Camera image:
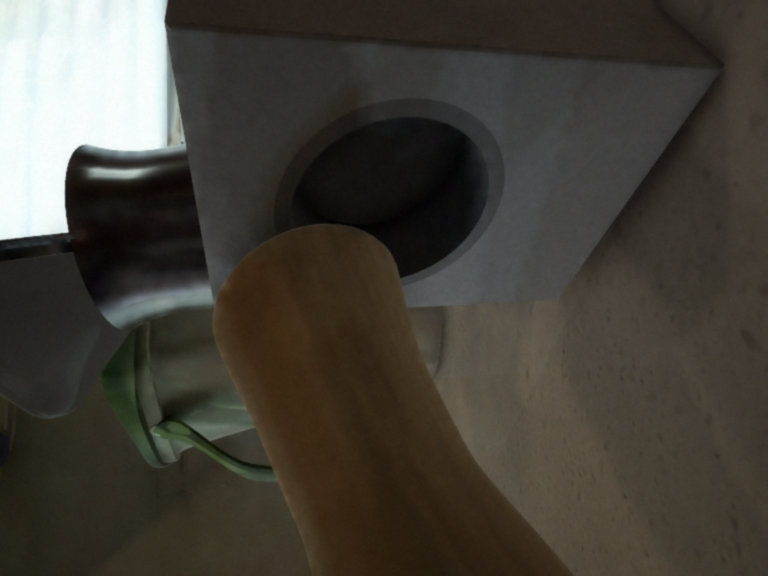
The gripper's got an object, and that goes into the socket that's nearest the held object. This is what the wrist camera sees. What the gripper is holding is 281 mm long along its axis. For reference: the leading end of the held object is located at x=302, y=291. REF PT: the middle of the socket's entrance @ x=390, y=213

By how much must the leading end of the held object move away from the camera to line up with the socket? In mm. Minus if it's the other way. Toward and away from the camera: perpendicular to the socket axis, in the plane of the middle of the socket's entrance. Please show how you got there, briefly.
Leading end at x=302, y=291, socket at x=390, y=213
Gap along the axis ≈ 5.9 mm
Pushed straight in, it lands at x=300, y=271
Its miss has a component of 41.6 px away from the camera
Scale that way ≈ 3.04 px/mm
Offset = 41.6 / 3.04 = 13.7 mm
Final answer: -13.7
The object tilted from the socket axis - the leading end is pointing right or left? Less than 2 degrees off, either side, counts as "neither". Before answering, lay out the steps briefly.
Leading end at x=302, y=291
50 mm back along its center line: x=395, y=507
If it were straight, that would be at x=326, y=530
The difference has a component of 71.6 px right
At about 6.04 px/mm, that's 71.6 / 6.04 = 11.9 mm
Its rear end leans asin(11.9 / 50) = 14° that way, so its leading end points left
Final answer: Left
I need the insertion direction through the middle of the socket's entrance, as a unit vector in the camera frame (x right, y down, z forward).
[-0.18, -0.79, 0.59]
